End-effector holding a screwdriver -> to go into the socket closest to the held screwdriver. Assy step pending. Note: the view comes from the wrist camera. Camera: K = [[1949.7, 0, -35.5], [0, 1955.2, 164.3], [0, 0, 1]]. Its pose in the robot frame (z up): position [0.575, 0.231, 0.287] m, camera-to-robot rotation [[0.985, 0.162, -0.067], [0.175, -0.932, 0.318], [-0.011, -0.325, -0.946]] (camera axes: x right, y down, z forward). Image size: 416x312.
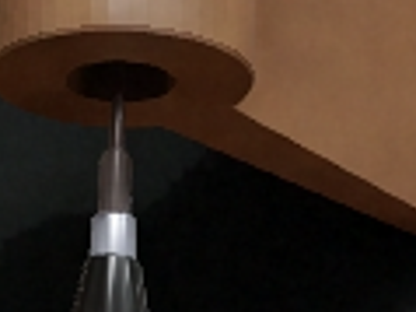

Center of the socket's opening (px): (120, 82)
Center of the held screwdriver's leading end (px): (118, 89)
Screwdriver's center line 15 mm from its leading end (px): (114, 205)
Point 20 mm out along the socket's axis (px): (115, 238)
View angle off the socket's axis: 69°
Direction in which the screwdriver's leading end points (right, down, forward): [0.06, -0.95, 0.31]

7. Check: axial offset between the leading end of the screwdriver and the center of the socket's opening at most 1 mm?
Yes
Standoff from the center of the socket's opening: 0.2 mm
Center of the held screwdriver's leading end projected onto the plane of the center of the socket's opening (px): (118, 88)

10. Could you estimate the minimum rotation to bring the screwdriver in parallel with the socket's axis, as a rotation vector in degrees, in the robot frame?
[-1, 0, 0]

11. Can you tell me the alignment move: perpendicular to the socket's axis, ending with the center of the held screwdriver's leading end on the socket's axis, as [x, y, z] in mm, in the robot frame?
[0.1, 0.0, 2.2]

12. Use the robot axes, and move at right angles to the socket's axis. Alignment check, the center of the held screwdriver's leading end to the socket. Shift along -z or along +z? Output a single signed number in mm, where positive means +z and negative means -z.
2.2
